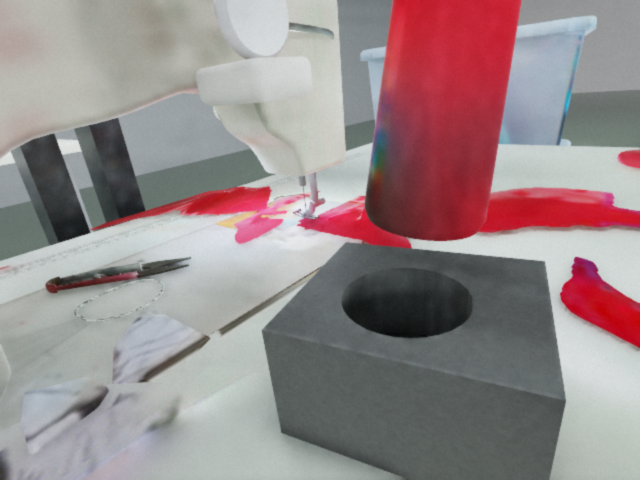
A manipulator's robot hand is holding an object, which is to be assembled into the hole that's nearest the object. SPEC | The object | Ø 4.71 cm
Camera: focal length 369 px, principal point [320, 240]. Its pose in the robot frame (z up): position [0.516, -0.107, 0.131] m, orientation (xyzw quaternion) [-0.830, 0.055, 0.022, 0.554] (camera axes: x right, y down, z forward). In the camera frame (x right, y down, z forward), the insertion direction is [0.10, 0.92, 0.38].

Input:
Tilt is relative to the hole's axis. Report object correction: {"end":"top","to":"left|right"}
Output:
{"end":"top","to":"left"}
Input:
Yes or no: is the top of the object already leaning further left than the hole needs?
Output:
no
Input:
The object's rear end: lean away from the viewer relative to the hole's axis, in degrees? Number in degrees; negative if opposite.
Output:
-0.9
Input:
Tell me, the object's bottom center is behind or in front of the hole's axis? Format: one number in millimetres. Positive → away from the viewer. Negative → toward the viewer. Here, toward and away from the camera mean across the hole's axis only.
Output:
22
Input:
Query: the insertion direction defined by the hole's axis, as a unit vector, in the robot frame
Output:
[0.00, 0.00, -1.00]
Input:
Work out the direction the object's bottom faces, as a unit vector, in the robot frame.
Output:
[-0.12, 0.05, -0.99]
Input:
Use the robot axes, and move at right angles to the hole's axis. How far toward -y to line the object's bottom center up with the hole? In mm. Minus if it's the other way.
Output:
19
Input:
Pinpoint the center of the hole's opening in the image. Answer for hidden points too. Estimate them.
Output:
[405, 297]
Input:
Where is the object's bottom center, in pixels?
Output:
[421, 217]
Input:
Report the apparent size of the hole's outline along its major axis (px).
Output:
133 px
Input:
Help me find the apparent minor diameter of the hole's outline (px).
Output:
70 px
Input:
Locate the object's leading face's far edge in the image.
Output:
[421, 200]
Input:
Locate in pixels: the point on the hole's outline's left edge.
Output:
[342, 295]
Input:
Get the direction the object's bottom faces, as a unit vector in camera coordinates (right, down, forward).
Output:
[-0.02, 0.90, 0.43]
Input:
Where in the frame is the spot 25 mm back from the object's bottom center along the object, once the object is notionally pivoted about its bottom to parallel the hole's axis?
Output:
[422, 155]
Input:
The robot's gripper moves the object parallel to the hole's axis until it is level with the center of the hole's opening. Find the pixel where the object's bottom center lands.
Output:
[421, 270]
